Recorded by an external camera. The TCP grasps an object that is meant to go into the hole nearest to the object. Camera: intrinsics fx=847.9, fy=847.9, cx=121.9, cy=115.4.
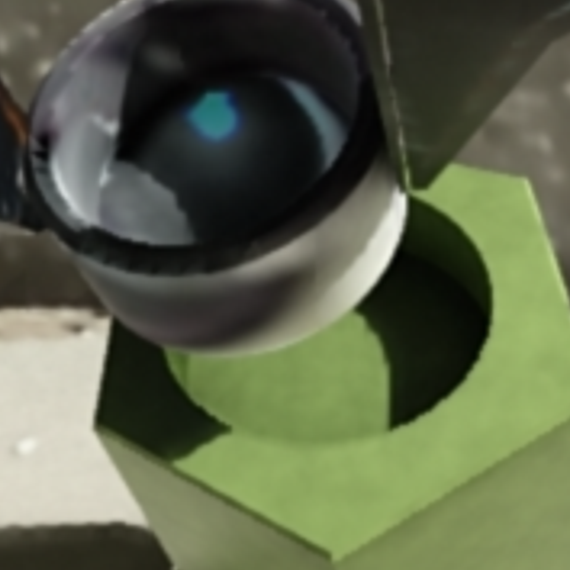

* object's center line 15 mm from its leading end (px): (191, 104)

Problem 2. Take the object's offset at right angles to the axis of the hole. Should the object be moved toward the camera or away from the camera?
toward the camera

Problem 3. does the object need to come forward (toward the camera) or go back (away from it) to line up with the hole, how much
forward, 3.5 mm
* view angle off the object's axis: 34.2 deg

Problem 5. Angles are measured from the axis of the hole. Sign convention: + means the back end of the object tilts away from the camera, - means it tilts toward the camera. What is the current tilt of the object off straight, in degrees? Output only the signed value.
-13.5

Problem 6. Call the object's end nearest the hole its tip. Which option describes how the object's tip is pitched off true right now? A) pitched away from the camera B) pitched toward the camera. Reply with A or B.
A
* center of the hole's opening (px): (316, 295)
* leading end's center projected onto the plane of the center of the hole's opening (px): (262, 281)
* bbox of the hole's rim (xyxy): [161, 182, 493, 443]
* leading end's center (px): (236, 204)
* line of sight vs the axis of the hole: 40.3 deg
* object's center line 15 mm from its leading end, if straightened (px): (192, 73)
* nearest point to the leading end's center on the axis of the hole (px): (294, 215)
